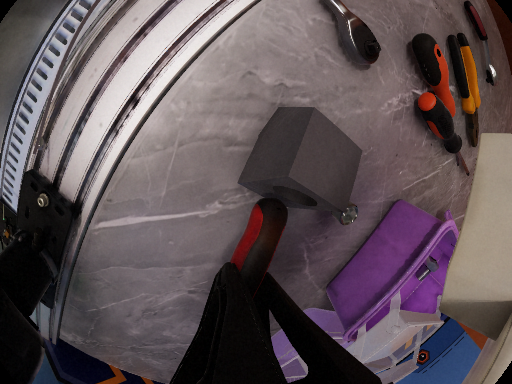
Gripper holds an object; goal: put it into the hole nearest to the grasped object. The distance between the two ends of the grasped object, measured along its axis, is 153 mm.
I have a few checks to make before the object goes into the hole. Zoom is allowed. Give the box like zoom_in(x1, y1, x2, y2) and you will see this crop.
zoom_in(210, 160, 360, 310)
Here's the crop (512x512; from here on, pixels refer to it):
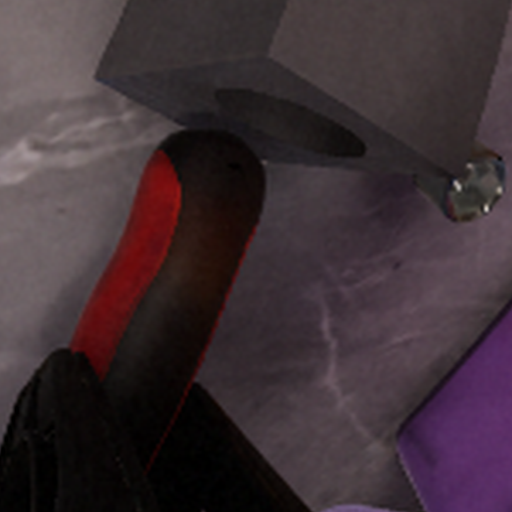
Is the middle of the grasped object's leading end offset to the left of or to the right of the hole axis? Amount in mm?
left, 8.7 mm
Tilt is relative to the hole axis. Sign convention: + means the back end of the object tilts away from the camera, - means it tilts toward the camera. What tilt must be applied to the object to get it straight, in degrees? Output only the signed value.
+3
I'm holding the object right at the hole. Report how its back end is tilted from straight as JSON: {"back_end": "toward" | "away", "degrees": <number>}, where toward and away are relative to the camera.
{"back_end": "toward", "degrees": 3}
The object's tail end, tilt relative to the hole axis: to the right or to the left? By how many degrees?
right, 1°
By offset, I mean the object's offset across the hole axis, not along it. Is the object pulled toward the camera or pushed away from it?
pushed
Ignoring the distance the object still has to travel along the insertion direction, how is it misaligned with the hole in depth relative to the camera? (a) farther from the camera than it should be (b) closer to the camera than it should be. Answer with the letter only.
a
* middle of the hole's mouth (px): [289, 124]
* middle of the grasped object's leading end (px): [224, 136]
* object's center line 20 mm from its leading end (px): [177, 252]
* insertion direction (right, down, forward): [0.39, -0.90, 0.19]
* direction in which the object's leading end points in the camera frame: [0.38, -0.89, 0.25]
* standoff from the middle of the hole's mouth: 4.0 mm
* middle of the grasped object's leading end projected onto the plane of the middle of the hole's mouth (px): [234, 114]
